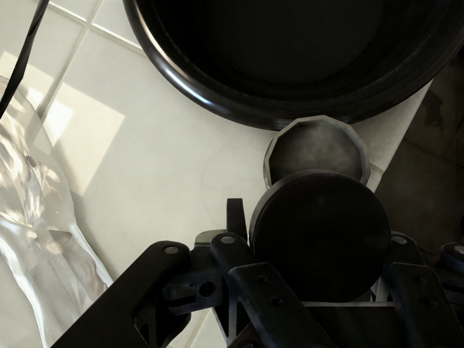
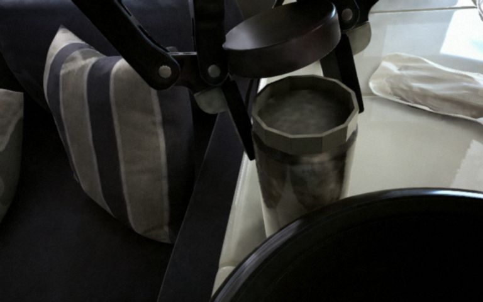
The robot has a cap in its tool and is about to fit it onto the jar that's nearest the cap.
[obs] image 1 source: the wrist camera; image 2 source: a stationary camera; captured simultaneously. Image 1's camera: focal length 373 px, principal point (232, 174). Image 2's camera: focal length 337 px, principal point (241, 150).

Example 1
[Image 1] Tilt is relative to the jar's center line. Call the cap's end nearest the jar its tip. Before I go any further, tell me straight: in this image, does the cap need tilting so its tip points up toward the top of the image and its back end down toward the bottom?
No
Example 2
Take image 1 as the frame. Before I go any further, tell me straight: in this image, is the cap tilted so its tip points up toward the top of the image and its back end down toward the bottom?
Yes
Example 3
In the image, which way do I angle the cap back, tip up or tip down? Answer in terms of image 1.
Tip down
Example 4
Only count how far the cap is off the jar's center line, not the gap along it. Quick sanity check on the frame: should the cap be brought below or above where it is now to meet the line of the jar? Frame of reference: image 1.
Above
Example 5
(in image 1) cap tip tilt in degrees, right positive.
-9
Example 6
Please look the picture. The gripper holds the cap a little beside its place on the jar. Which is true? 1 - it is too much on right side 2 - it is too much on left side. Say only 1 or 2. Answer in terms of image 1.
2
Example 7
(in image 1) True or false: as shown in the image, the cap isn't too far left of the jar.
False
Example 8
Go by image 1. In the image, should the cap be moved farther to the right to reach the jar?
Yes
